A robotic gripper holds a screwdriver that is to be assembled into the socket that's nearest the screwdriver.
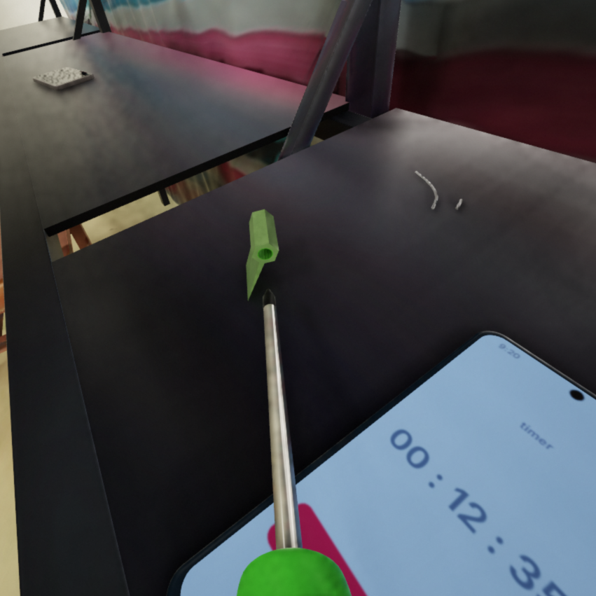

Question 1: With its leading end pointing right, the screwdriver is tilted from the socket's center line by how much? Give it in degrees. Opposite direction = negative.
+1
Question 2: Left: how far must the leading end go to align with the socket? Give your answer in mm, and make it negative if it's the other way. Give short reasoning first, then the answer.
Leading end at (268, 289), socket at (265, 254)
Gap along the axis ≈ 19.8 mm
Pushed straight in, it lands at (265, 262)
Its miss has a component of 0.9 px left
Scale that way ≈ 1.91 px/mm
Offset = 0.9 / 1.91 = 0.5 mm
=> -0.5
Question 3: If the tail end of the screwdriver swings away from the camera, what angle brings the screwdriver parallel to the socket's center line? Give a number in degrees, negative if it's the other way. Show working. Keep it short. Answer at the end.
Leading end at (268, 289)
50 mm back along its center line: (274, 365)
If it were straight, that would be at (279, 388)
The difference has a component of 18.9 px closer to the camera
At about 1.42 px/mm, that's 18.9 / 1.42 = 13.3 mm
Its tail end leans asin(13.3 / 50) = 15° that way, so its leading end points farther from the camera
=> +15
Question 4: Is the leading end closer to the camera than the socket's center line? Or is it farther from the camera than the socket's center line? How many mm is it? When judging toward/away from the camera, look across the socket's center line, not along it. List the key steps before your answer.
Leading end at (268, 289), socket at (265, 254)
Gap along the axis ≈ 19.8 mm
Pushed straight in, it lands at (265, 262)
Its miss has a component of 7.9 px farther from the camera
Scale that way ≈ 1.41 px/mm
Offset = 7.9 / 1.41 = 5.6 mm
=> 5.6 mm farther
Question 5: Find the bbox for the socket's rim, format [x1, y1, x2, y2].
[258, 248, 272, 259]
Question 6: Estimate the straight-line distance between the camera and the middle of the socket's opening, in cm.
18.4 cm
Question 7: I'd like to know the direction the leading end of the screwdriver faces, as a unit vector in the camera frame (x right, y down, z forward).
[0.00, -0.41, 0.91]
